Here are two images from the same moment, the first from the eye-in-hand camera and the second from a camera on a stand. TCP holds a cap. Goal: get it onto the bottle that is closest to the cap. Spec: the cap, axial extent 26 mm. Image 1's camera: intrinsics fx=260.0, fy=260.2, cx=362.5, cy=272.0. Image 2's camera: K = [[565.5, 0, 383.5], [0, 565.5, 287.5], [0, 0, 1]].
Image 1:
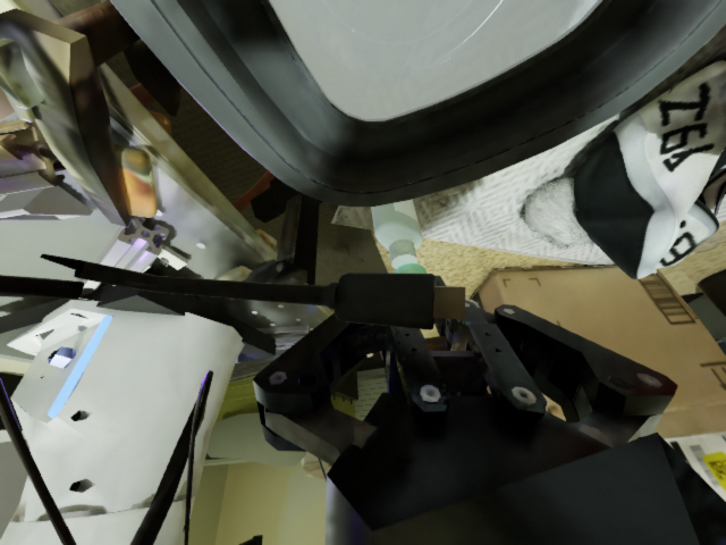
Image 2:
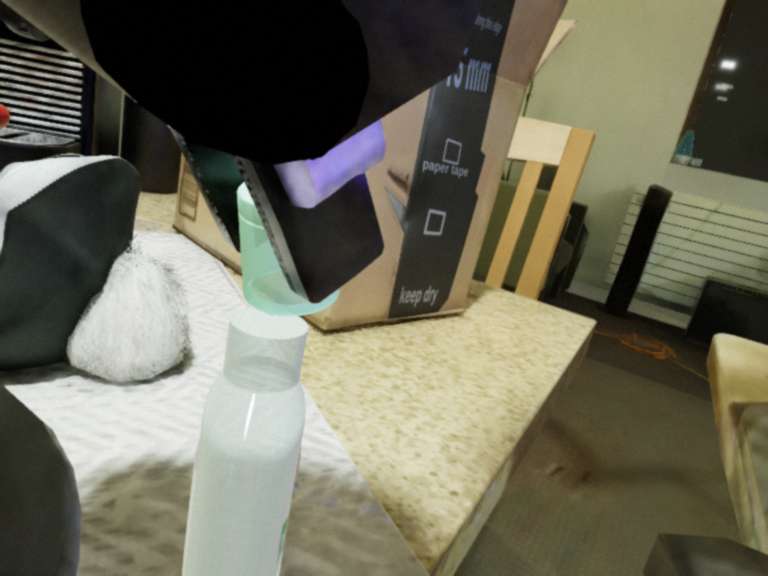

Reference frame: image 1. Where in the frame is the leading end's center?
(409, 275)
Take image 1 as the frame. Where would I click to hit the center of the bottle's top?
(404, 262)
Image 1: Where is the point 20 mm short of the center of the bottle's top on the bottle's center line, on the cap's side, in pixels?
(409, 288)
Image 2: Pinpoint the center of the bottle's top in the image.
(270, 322)
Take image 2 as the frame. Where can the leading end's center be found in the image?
(291, 291)
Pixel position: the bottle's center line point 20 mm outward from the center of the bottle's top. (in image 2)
(282, 237)
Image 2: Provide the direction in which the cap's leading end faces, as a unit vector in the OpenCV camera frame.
[-0.07, 0.86, 0.50]
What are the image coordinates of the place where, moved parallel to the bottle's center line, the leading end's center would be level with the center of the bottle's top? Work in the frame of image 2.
(288, 312)
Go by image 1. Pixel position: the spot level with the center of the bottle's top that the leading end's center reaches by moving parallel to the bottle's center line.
(408, 268)
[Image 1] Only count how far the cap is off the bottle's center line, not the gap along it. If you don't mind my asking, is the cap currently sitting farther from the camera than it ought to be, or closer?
farther
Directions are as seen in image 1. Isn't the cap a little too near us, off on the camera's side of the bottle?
No
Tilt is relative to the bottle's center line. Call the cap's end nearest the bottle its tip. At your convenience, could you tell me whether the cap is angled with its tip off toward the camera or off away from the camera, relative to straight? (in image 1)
Away
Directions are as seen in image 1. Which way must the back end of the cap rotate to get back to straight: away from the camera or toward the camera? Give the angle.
Away from the camera, 14°
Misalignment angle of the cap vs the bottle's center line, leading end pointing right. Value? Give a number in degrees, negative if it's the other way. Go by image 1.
0
